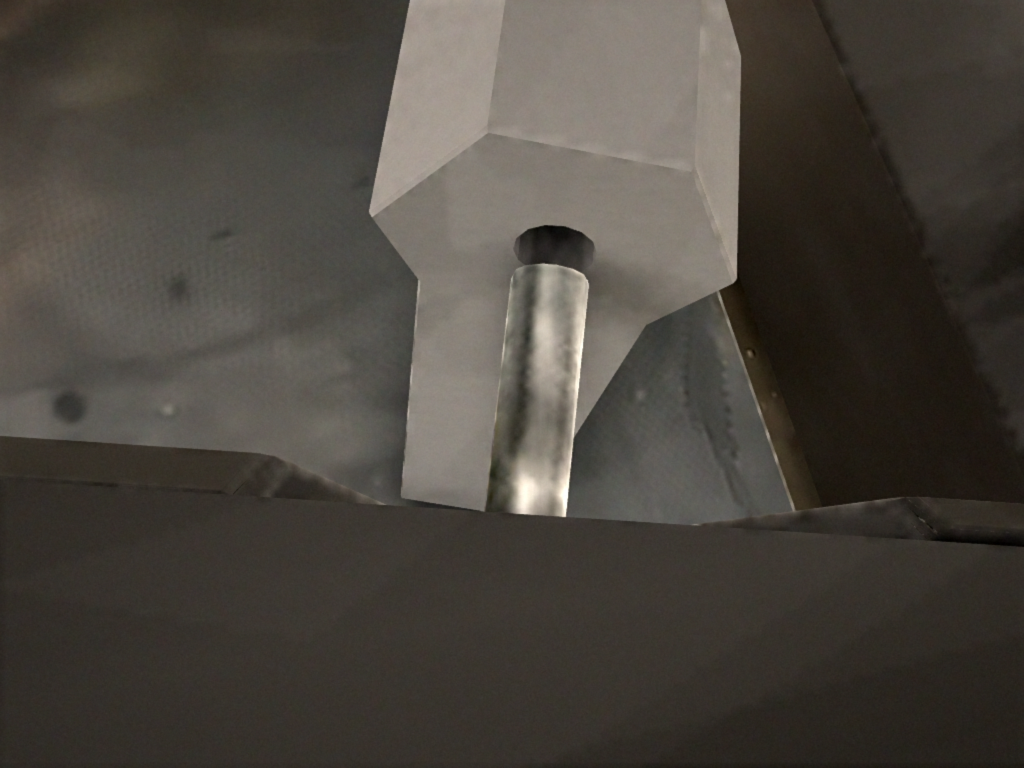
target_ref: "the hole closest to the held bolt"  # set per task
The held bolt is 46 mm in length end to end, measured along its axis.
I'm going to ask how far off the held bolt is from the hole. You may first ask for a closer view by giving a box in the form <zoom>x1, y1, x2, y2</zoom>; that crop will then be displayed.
<zoom>310, 130, 770, 590</zoom>
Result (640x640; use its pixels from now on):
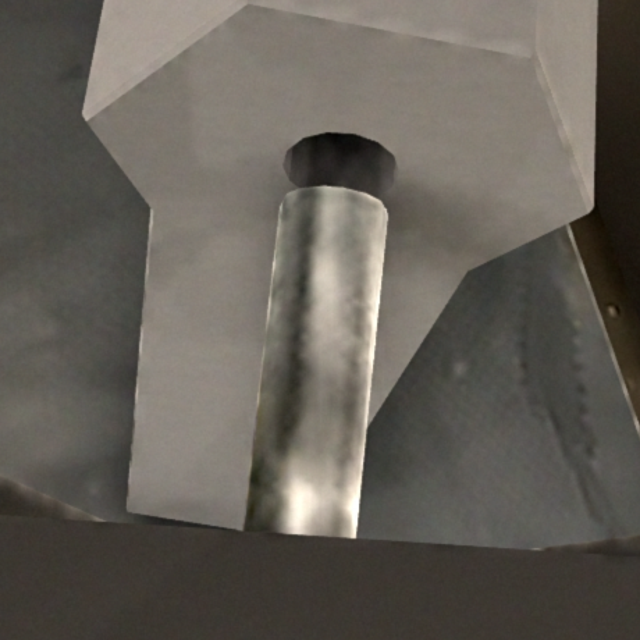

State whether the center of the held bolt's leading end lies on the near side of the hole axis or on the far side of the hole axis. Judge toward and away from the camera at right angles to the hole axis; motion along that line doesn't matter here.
far side

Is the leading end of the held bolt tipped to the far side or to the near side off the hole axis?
near side

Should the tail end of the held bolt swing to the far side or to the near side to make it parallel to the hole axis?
near side
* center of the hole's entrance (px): (340, 168)
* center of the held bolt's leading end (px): (334, 201)
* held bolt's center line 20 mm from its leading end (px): (306, 468)
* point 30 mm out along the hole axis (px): (301, 546)
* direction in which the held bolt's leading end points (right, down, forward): [0.11, -0.96, 0.25]
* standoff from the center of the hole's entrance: 2 mm
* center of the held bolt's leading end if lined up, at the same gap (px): (338, 196)
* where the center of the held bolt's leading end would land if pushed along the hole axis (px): (337, 173)
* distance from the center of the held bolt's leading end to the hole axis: 1 mm
